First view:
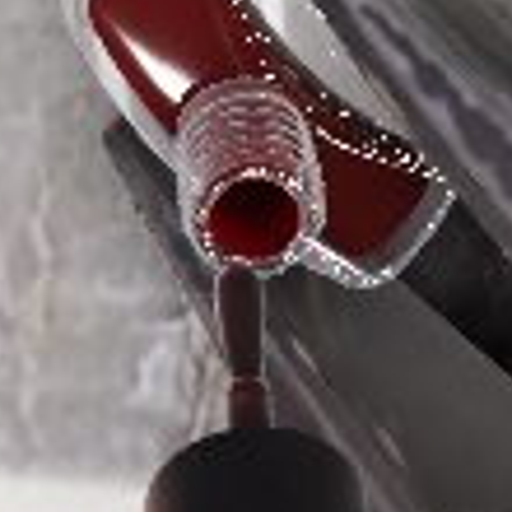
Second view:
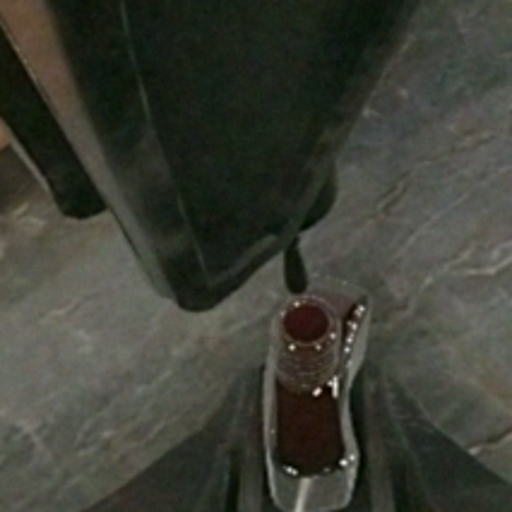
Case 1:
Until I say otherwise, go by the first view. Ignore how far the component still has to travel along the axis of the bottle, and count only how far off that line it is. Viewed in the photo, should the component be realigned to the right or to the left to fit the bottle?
Right
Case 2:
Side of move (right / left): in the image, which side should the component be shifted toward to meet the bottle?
Right
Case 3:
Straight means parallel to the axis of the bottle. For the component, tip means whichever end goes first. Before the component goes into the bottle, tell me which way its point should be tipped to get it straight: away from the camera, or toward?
Away
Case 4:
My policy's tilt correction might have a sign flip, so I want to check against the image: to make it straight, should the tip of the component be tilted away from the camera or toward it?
The tip should be tilted away from the camera.
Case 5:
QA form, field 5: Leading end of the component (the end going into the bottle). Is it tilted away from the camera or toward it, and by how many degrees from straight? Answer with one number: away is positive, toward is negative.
-5°
